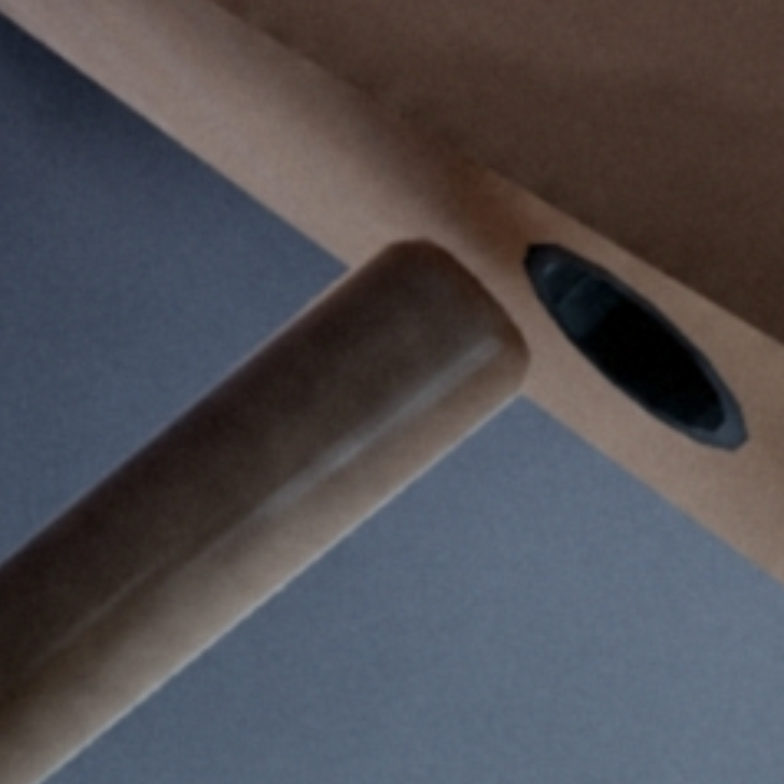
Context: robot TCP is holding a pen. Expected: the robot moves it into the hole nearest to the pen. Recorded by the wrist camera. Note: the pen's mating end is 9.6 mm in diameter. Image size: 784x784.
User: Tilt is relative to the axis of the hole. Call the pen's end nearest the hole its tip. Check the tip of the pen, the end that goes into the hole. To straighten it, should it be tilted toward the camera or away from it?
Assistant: Away from it
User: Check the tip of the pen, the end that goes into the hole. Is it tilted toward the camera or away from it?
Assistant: Toward the camera
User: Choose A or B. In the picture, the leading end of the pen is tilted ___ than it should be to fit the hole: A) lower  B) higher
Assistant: A
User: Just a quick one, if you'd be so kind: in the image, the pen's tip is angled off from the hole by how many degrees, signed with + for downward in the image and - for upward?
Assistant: +3°
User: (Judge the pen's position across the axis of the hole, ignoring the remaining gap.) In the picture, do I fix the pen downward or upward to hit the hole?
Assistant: Fix it downward in the picture.
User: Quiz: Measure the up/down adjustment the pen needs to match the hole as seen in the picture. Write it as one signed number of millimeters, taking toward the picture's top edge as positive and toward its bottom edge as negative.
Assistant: -6.4 mm
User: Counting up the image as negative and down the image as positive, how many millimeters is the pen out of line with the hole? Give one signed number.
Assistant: -6.4 mm
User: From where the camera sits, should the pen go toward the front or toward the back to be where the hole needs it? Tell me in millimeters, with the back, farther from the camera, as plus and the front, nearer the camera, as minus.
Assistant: -1.1 mm
